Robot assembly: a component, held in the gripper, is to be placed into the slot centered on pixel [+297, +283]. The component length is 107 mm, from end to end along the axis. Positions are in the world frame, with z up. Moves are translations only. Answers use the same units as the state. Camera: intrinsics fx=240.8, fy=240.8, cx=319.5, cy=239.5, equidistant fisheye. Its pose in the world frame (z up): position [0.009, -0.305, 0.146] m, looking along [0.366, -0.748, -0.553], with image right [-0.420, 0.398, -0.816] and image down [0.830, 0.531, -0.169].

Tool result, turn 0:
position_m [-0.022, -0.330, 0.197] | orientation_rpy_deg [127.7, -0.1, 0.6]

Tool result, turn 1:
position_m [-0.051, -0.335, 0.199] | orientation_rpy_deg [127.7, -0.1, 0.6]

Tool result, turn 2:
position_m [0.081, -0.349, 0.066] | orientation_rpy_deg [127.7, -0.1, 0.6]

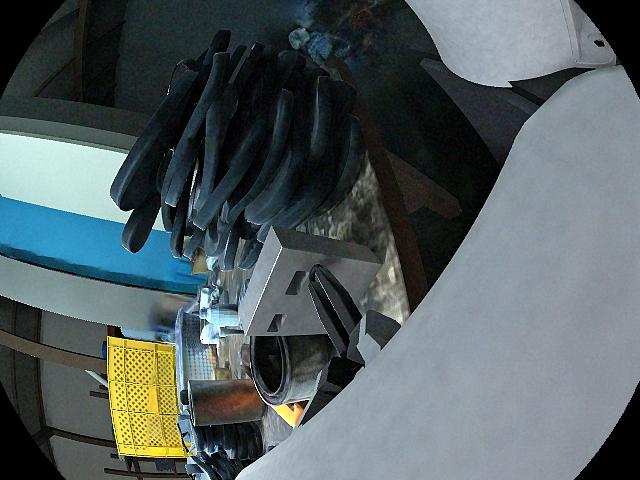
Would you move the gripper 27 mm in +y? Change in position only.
[0.000, 0.027, 0.000]

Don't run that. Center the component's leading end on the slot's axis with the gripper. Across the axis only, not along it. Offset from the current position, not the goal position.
[0.015, 0.000, 0.004]
